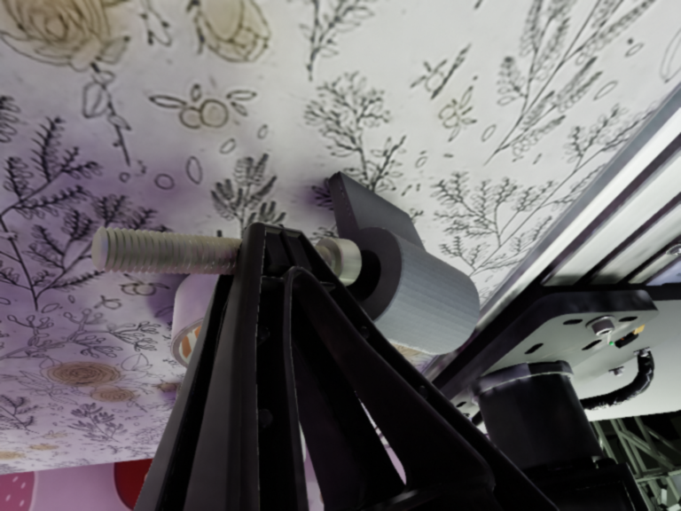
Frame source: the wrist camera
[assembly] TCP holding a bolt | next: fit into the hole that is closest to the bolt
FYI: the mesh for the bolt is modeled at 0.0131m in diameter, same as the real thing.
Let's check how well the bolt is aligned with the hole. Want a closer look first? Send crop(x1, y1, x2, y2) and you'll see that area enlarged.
crop(200, 120, 470, 390)
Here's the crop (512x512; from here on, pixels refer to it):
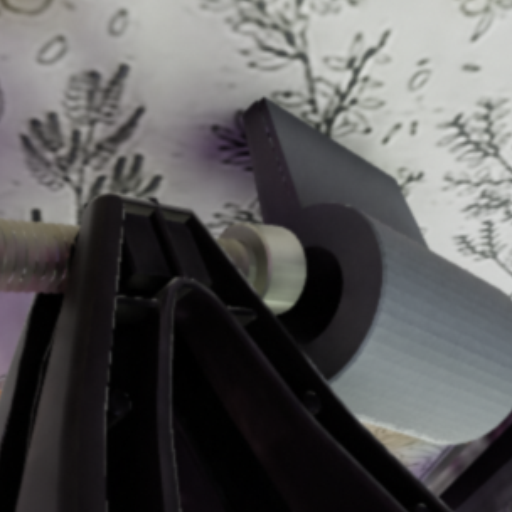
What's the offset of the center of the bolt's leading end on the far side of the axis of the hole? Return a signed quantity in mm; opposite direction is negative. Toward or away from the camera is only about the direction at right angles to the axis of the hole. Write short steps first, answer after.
Leading end at (276, 270), hole at (302, 295)
Gap along the axis ≈ 4.4 mm
Pushed straight in, it lands at (297, 279)
Its miss has a component of 11.4 px away from the camera
Scale that way ≈ 4.43 px/mm
Offset = 11.4 / 4.43 = 2.6 mm
Answer: 2.6
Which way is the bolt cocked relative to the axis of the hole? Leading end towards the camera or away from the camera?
away
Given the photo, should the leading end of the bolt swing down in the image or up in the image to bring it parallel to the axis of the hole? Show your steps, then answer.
Leading end at (276, 270)
30 mm back along its center line: (105, 260)
If it were straight, that would be at (108, 196)
The difference has a component of 59.9 px down in the image
At about 8.08 px/mm, that's 59.9 / 8.08 = 7.4 mm
Its rear end leans asin(7.4 / 30) = 14° that way, so its leading end points up in the image
Answer: down
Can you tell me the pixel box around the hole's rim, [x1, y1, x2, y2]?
[265, 245, 342, 346]
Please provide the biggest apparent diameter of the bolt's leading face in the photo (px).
88 px
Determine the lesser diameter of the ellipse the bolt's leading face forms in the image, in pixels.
63 px
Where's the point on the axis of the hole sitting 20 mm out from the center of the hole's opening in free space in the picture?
(200, 252)
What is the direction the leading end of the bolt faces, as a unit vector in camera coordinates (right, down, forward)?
[0.71, 0.05, 0.70]
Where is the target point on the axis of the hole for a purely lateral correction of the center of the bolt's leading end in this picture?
(281, 287)
